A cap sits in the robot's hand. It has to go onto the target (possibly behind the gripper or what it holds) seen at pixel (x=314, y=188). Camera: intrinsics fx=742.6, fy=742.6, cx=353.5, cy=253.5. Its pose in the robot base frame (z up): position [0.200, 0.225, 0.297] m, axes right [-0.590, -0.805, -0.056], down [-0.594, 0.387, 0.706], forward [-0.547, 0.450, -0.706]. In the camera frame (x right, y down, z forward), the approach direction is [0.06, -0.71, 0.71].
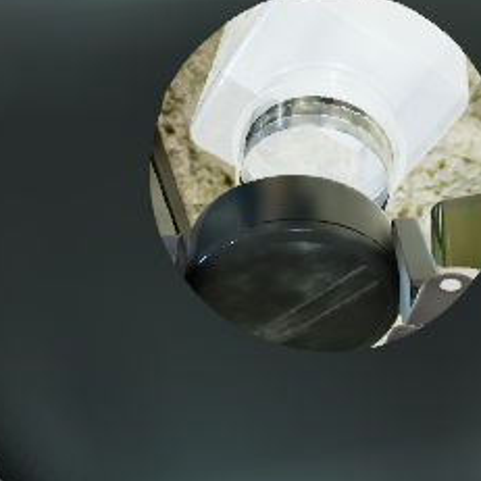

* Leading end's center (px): (293, 252)
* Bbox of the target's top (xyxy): [235, 121, 395, 246]
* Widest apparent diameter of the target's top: 161 px
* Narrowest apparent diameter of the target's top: 122 px
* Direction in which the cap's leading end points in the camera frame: [-0.08, -0.72, 0.69]
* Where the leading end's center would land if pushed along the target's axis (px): (306, 170)
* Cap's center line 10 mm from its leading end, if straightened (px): (288, 279)
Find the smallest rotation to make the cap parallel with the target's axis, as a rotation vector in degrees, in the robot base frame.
[-6, 6, 0]
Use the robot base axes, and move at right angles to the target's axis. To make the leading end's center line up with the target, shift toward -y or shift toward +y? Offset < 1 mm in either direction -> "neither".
+y
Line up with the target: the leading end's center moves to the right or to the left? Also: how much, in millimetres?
3.3 mm right
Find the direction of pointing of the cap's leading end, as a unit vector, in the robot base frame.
[0.10, 0.10, -0.99]
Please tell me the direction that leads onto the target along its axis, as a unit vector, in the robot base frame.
[0.00, 0.00, -1.00]
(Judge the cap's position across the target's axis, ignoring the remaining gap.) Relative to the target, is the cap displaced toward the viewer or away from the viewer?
Toward the viewer
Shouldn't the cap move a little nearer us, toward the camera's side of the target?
No
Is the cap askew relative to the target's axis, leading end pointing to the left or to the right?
Left
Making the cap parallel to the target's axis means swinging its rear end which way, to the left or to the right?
Left
